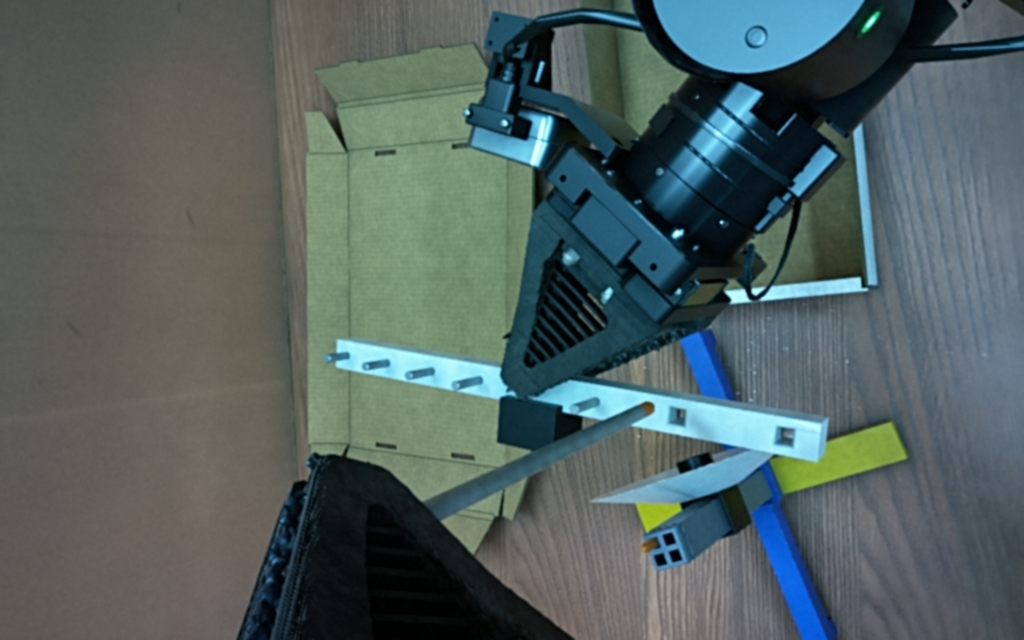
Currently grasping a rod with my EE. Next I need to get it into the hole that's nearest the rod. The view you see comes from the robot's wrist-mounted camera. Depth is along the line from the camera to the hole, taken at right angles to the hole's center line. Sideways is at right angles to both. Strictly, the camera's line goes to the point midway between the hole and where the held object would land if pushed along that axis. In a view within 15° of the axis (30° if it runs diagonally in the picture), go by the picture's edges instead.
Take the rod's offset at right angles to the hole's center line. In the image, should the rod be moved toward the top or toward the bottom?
Bottom
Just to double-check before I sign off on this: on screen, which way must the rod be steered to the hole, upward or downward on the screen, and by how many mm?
Downward, 7 mm
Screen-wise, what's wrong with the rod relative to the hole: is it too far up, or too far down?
It's too far up on the screen.
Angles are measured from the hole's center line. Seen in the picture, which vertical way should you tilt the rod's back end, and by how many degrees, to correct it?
Up, 2°
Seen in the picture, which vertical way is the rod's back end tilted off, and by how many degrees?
Down, 2°
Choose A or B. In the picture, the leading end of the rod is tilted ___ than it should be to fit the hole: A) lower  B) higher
B
